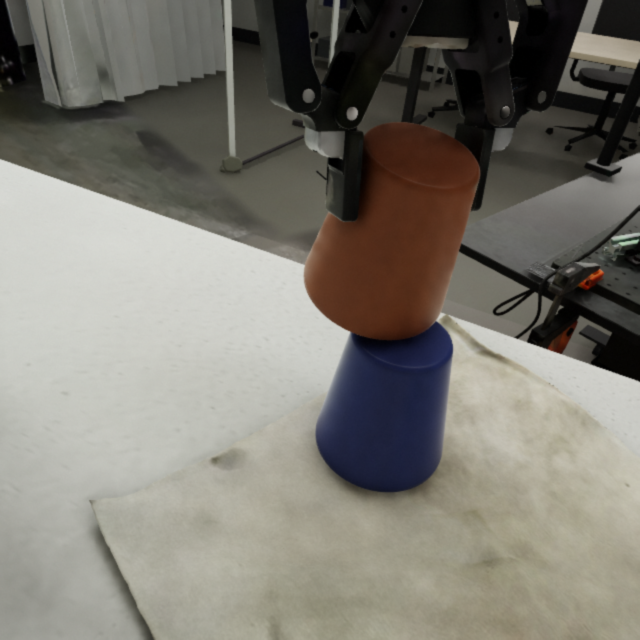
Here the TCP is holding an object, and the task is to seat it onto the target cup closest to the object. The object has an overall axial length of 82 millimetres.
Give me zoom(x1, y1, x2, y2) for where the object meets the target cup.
zoom(240, 10, 590, 360)
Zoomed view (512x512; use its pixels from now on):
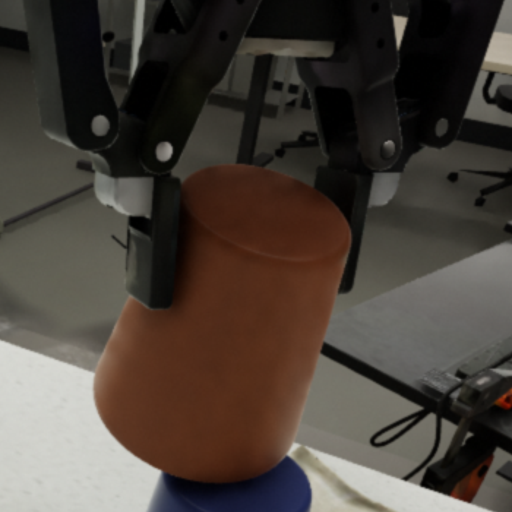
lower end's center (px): (194, 402)
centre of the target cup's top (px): (238, 475)
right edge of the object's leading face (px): (294, 433)
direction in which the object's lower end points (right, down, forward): [-0.19, 0.65, 0.74]
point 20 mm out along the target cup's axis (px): (249, 429)
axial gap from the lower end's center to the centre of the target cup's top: 11.7 mm
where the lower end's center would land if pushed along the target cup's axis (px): (190, 427)
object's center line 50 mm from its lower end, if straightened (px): (217, 278)

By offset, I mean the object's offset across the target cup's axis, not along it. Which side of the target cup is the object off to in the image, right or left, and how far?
Left, 20.8 mm

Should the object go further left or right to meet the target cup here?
right

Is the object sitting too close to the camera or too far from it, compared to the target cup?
Too far

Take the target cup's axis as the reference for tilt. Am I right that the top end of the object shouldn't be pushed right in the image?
Yes

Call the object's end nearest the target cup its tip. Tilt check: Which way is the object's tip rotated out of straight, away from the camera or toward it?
The tip is rotated 10° away from the camera.

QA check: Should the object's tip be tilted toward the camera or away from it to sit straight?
The tip should be tilted 10° toward the camera.
